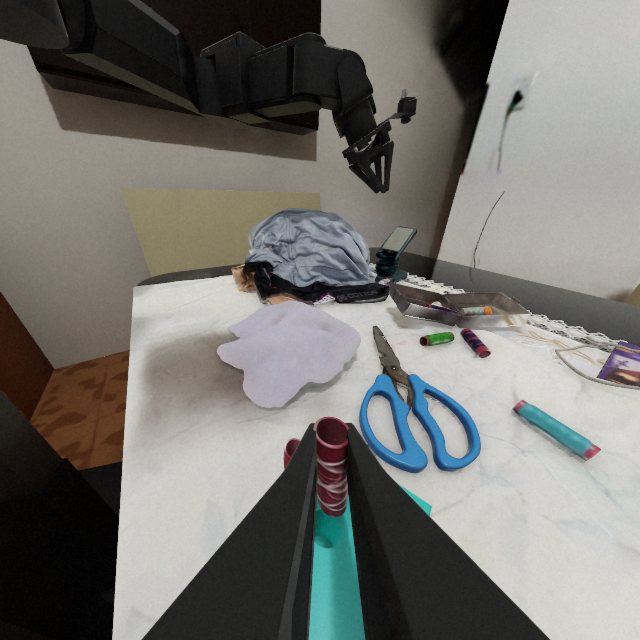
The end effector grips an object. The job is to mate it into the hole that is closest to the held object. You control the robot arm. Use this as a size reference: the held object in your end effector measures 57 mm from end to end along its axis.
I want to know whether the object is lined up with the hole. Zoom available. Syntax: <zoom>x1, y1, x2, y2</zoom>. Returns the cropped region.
<zoom>260, 430, 420, 590</zoom>
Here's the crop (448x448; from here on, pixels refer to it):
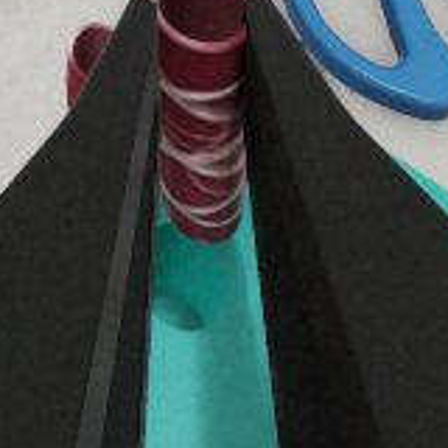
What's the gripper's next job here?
Swing the object's tail end 3° right, pivoting on its leading end. Shift the object 2.5 mm left and 7.8 mm closer to the camera. Then guide it straight in.
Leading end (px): (201, 198)
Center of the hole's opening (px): (180, 274)
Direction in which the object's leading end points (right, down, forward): [0.03, 0.88, 0.48]
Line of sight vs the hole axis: 19°
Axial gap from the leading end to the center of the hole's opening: 10.9 mm
